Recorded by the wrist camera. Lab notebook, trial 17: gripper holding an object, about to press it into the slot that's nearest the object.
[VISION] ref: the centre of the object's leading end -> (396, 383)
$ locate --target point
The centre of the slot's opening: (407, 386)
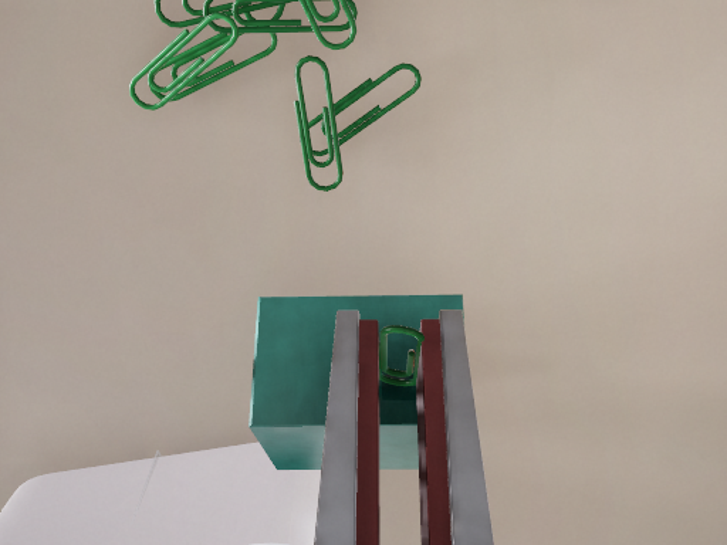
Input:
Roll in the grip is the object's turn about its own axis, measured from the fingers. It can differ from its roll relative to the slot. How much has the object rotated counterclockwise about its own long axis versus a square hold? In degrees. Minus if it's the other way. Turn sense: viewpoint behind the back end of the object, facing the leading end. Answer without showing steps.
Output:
-10
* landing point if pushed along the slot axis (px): (396, 387)
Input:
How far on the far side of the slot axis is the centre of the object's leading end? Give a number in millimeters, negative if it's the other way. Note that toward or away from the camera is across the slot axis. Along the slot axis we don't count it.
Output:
-0.1
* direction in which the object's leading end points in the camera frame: [0.03, 0.41, 0.91]
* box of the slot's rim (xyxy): [376, 374, 440, 400]
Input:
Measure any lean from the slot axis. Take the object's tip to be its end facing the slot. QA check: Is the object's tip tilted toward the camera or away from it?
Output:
The tip is tilted 2° away from the camera.
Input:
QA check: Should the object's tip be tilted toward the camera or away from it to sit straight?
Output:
The tip should be tilted 2° toward the camera.
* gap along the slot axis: 2.4 mm
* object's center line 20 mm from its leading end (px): (398, 348)
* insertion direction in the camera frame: [0.04, 0.44, 0.90]
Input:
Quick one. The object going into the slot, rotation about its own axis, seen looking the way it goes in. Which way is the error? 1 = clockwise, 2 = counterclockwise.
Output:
1
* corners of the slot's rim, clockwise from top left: (376, 374), (439, 374), (440, 399), (376, 400)
